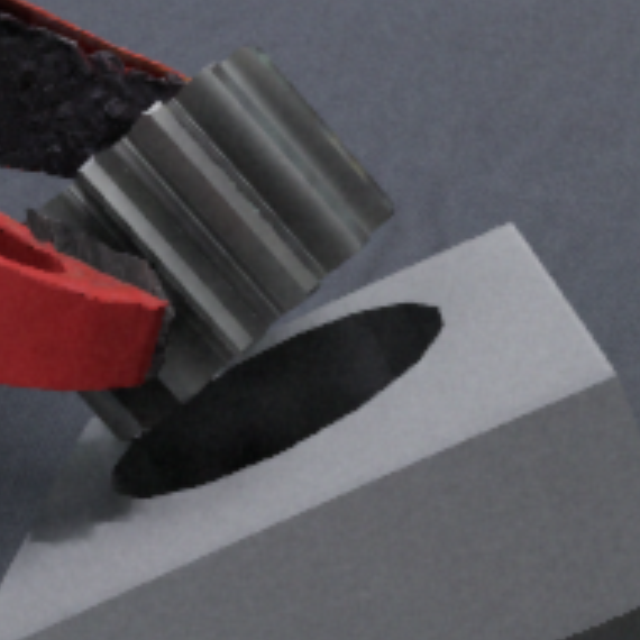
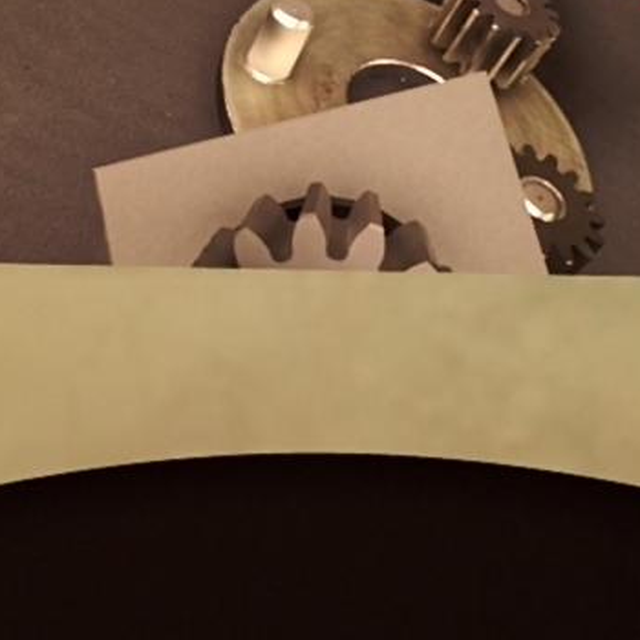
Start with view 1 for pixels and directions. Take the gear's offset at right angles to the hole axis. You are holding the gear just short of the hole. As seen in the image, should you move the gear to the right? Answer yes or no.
No

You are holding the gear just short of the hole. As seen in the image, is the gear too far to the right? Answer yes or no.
Yes

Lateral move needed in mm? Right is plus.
-2.3 mm

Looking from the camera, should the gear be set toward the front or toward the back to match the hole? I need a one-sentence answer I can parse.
It should be set toward the back.

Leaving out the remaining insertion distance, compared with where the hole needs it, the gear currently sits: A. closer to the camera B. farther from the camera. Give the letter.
A

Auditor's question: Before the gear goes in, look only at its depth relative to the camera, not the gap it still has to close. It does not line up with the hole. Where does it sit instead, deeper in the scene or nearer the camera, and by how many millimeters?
Nearer the camera, 1.5 mm

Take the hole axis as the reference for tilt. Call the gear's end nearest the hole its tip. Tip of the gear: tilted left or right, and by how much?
Right by 13°

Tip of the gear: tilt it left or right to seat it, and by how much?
Left by 13°

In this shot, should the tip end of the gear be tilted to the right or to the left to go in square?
It should be tilted to the left.

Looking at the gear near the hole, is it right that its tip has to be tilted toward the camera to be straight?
No
